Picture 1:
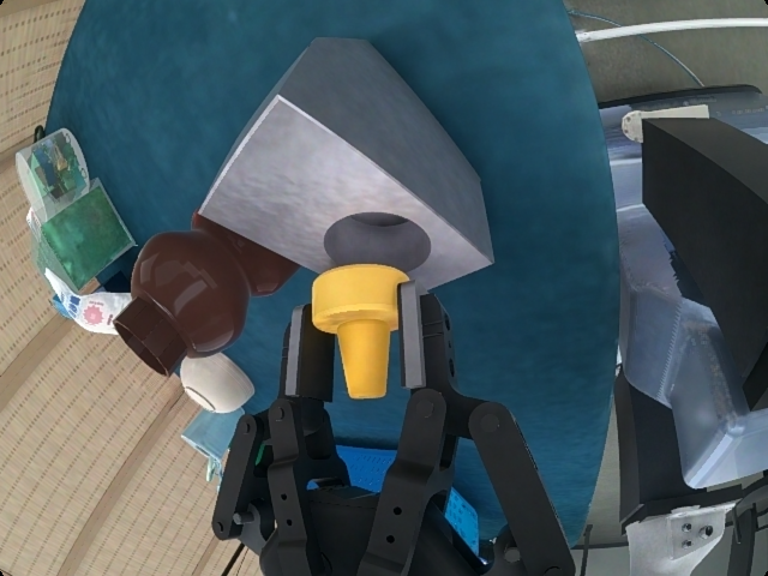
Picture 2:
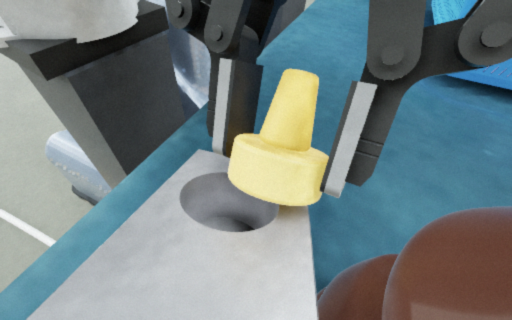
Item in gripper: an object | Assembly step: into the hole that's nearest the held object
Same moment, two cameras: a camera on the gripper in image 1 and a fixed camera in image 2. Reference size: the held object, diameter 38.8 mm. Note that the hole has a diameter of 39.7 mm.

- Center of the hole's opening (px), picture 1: (377, 248)
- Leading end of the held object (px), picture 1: (361, 283)
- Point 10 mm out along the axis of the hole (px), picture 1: (375, 271)
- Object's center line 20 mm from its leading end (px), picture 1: (363, 331)
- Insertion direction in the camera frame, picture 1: [0.05, -0.87, 0.48]
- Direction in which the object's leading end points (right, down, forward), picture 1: [-0.07, -0.93, 0.35]
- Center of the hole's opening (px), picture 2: (230, 196)
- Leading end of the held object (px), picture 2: (273, 184)
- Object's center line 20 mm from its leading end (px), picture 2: (285, 138)
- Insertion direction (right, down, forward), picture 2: [-0.18, 0.89, 0.42]
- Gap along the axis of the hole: 6.0 mm
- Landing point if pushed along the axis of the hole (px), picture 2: (270, 196)
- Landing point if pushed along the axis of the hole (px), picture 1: (362, 270)
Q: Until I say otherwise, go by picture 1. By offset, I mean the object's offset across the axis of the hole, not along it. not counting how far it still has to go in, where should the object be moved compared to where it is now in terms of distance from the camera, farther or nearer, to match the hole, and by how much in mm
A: nearer, 16.3 mm
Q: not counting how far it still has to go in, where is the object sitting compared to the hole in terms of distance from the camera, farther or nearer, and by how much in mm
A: farther, 16.3 mm
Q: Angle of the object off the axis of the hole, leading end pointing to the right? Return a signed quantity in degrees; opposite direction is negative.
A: -7
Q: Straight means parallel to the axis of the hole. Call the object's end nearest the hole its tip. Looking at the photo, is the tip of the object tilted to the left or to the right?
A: To the left.
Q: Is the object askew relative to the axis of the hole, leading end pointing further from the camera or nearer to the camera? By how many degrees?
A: 8° nearer
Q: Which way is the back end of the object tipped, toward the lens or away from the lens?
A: Away from the lens
